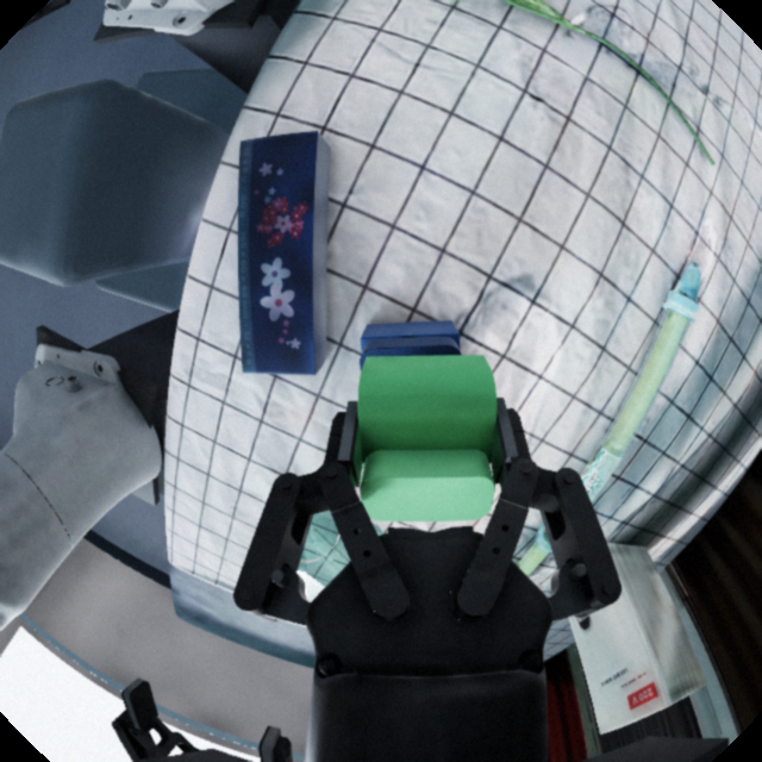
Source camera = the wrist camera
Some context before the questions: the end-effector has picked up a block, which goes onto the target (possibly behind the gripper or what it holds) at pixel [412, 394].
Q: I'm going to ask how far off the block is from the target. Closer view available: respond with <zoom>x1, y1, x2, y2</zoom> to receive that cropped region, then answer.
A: <zoom>330, 300, 530, 500</zoom>
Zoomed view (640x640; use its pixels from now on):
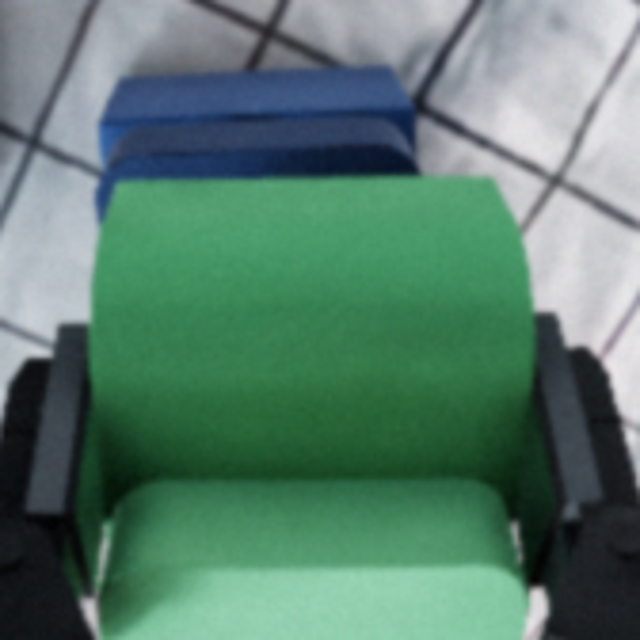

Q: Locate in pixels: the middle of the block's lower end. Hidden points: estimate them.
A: [305, 345]

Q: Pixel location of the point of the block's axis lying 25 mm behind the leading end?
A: [310, 424]

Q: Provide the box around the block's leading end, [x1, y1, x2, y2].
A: [114, 175, 495, 490]

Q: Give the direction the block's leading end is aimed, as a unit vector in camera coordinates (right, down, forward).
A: [0.08, -0.42, 0.91]

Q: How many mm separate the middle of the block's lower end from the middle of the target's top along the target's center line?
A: 16 mm

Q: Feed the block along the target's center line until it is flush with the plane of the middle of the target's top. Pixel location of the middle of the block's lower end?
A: [301, 306]

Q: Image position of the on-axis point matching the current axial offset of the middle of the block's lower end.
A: [265, 342]

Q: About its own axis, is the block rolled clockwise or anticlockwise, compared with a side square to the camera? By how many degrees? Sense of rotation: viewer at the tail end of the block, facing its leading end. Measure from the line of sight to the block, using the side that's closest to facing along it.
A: 3° clockwise

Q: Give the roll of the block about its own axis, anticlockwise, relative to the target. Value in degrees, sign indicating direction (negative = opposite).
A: -1

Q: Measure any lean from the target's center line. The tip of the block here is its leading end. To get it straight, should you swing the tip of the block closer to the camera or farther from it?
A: farther

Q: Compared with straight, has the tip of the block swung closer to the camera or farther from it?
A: closer

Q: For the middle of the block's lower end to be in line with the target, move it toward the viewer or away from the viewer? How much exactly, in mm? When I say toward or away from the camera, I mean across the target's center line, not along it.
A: 1 mm toward

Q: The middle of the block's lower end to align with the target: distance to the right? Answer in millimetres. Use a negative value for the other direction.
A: -7
